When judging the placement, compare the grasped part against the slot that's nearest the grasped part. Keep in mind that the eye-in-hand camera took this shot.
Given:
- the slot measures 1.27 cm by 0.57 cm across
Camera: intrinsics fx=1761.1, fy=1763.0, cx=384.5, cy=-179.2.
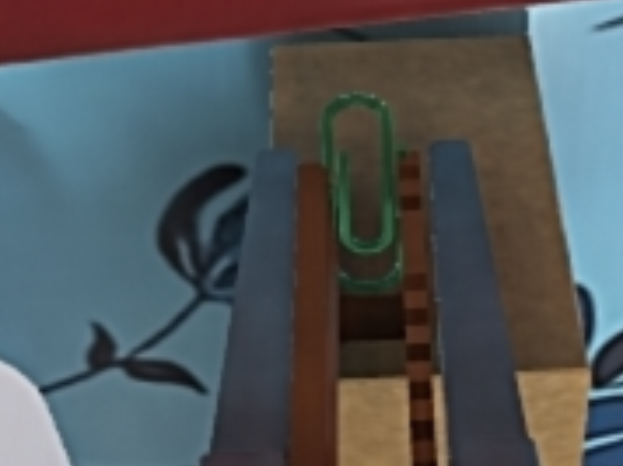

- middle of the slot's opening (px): (372, 317)
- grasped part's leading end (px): (367, 290)
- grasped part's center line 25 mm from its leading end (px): (364, 126)
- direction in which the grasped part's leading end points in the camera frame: [0.01, 0.78, 0.62]
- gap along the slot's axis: 2 mm
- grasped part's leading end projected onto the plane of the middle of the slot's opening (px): (368, 303)

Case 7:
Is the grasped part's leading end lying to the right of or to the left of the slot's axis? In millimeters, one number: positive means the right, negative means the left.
0

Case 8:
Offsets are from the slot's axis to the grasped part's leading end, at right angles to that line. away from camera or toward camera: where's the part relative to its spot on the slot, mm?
away from camera, 2 mm

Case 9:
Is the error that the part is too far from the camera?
Yes

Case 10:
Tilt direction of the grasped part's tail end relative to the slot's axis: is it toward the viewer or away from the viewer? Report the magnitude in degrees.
toward, 4°

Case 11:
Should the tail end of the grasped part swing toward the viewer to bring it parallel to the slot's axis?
no

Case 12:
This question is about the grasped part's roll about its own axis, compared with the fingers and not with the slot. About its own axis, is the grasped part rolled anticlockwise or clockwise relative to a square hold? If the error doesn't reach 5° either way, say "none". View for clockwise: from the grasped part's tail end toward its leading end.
none
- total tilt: 4°
